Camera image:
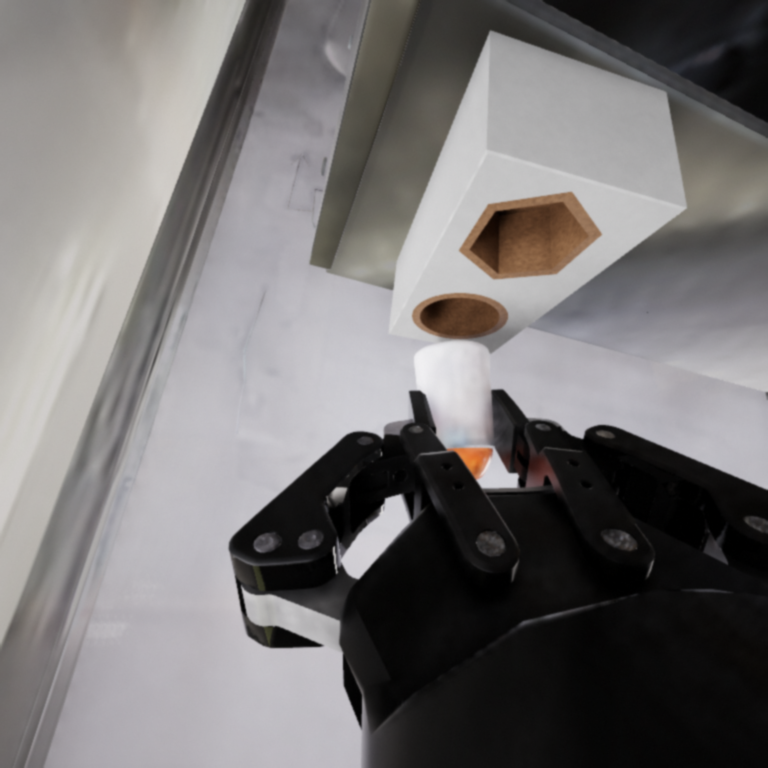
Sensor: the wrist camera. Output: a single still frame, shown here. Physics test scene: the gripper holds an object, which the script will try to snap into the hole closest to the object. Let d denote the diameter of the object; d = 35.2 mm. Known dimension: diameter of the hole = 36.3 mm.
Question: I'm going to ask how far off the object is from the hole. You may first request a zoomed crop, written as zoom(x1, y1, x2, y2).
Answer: zoom(350, 270, 570, 490)
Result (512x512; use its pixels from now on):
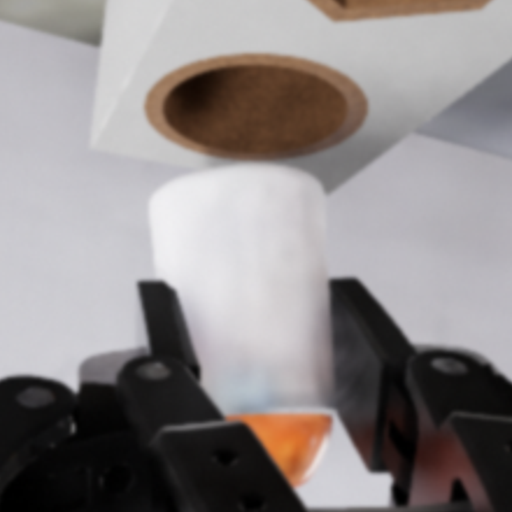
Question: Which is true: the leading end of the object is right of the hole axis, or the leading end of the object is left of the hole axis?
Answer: left
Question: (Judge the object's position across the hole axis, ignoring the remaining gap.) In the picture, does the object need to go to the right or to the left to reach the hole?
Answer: It needs to go to the right.
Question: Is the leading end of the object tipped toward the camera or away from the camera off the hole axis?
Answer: toward
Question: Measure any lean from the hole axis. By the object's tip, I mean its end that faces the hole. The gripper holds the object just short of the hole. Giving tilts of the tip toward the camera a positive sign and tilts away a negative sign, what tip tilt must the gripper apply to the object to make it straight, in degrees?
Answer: -5°
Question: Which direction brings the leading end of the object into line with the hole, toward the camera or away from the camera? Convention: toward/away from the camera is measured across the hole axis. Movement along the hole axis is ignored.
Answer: toward
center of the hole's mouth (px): (253, 113)
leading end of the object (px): (234, 191)
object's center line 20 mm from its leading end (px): (241, 286)
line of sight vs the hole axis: 61 deg
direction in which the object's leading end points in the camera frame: [-0.03, -0.97, 0.25]
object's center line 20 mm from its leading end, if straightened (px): (228, 284)
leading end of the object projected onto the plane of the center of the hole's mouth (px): (237, 130)
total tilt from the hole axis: 9 deg
